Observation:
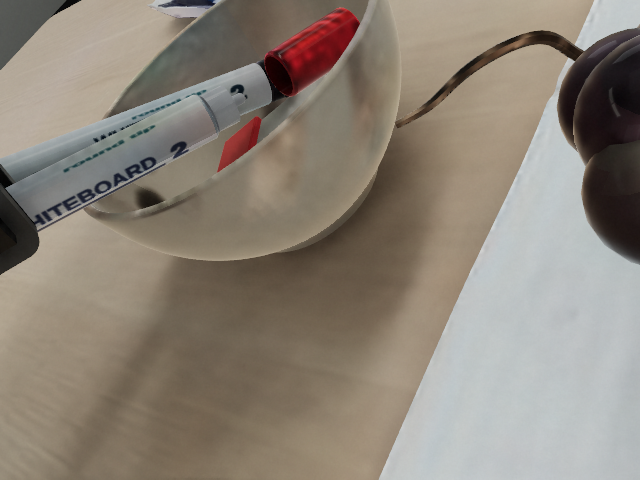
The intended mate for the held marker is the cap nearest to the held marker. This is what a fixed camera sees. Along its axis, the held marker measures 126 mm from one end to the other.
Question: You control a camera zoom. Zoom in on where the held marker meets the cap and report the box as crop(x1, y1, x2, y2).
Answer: crop(110, 0, 330, 220)
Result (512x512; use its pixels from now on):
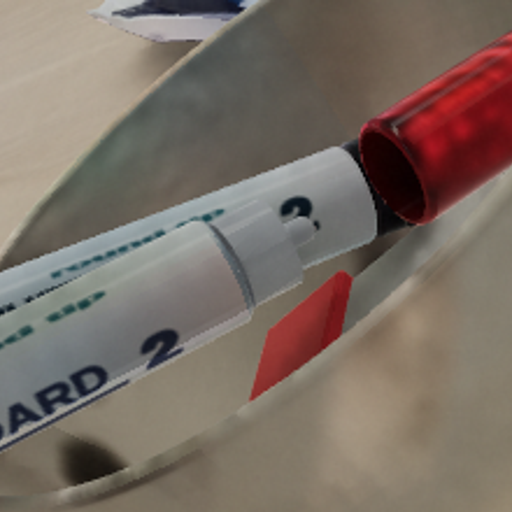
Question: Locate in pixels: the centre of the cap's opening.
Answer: (393,176)
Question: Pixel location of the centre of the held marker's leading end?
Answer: (313,224)
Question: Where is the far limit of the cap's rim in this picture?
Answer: (375,188)
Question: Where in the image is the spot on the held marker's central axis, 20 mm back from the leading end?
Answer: (174,295)
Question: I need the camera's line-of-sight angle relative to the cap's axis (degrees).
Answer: 64
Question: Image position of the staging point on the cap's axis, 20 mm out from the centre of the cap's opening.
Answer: (272,256)
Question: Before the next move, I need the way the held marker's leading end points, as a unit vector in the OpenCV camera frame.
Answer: [0.81, -0.51, 0.27]
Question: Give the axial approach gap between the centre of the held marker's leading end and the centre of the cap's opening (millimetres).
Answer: 13
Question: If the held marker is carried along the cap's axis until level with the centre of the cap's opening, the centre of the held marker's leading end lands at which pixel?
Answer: (391,172)
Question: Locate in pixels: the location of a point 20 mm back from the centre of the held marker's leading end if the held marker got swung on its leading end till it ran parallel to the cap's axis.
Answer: (185,308)
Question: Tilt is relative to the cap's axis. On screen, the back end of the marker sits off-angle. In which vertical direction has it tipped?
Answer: Up
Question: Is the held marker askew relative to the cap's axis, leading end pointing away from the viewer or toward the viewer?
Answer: toward
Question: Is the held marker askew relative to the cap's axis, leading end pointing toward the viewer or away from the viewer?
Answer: toward
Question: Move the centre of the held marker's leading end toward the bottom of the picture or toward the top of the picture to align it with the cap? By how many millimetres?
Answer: 1 mm down
